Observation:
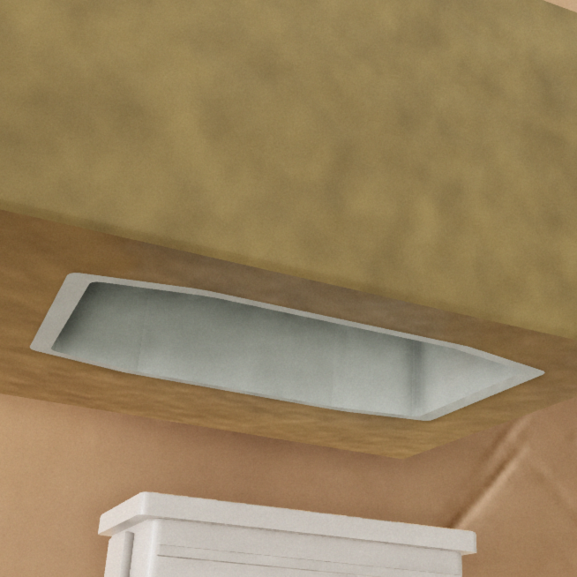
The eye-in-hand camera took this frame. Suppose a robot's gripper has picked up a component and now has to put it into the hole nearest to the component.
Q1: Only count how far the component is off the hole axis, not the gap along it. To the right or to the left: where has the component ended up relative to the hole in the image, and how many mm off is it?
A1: To the right, 1.7 mm
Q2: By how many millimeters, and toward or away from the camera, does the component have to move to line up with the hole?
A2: 29.2 mm toward the camera.
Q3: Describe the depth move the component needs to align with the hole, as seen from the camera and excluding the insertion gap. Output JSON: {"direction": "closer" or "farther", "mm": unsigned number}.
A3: {"direction": "closer", "mm": 29.2}
